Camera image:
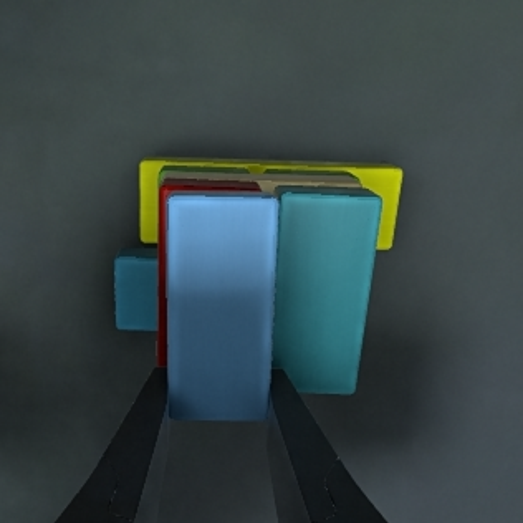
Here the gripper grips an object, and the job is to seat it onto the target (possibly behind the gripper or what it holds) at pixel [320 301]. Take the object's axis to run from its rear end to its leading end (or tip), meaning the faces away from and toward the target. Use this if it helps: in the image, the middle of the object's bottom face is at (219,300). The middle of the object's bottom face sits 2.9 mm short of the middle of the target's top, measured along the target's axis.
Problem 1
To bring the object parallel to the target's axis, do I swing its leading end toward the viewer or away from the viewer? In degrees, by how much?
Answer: toward, 4°
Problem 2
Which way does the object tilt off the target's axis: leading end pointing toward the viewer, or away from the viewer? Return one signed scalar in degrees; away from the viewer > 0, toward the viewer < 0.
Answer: 4
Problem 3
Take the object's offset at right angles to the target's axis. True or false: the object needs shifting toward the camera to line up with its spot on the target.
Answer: False
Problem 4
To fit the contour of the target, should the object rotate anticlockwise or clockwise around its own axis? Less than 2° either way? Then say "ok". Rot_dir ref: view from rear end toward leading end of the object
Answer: ok
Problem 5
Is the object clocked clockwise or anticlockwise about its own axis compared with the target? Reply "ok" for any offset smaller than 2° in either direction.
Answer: ok
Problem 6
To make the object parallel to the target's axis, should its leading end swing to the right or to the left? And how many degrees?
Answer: right, 2°
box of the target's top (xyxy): [262, 191, 386, 397]
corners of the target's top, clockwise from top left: (279,191), (386,195), (356,397), (262,394)
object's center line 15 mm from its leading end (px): (220,315)
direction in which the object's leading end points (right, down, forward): [0.00, -0.33, 0.94]
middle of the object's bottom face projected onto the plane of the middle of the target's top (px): (218,297)
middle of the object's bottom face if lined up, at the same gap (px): (322,304)
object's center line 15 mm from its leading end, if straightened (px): (220,319)
